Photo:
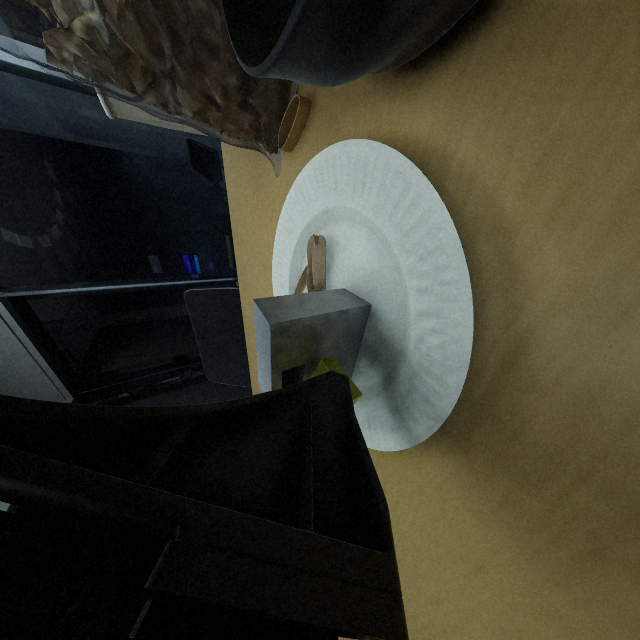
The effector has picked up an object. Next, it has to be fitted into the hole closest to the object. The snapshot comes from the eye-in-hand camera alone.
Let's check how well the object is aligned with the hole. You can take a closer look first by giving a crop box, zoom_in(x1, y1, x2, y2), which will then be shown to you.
zoom_in(260, 300, 400, 440)
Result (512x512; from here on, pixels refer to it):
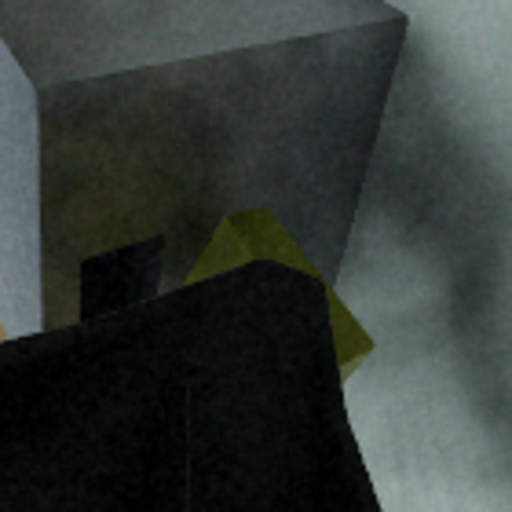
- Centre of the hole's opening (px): (120, 306)
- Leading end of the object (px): (217, 254)
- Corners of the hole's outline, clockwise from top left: (80, 260), (164, 233), (153, 343), (78, 375)
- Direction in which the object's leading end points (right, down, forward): [-0.54, -0.63, 0.56]
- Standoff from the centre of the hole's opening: 4.9 mm
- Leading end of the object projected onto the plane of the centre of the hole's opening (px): (204, 238)
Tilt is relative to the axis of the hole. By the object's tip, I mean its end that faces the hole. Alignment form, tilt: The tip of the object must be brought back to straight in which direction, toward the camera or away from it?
The tip must be brought back 12° away from the camera.
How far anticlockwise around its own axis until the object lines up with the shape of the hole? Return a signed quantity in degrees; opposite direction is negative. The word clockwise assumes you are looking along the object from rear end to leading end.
15
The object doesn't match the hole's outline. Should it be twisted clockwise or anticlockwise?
anticlockwise
